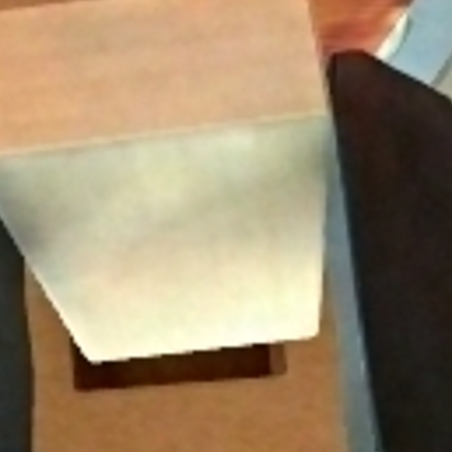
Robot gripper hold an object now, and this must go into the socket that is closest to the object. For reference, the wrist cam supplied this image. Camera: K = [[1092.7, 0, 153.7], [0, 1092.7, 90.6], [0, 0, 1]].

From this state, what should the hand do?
Tilt the object's back end 10° right and 11° toward the bottom of the picture, pivoting on its leading end. Then guide it straight in.
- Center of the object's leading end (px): (197, 296)
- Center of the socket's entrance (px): (176, 322)
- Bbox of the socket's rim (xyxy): [66, 256, 288, 392]
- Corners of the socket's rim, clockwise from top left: (66, 270), (274, 256), (288, 375), (73, 392)
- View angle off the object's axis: 19°
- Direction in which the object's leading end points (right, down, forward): [0.11, 0.48, 0.87]
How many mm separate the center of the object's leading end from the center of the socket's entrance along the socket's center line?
Hard to tell from nearly end-on: about 29 to 48 mm. A side view would help.
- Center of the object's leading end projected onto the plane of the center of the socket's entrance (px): (176, 323)
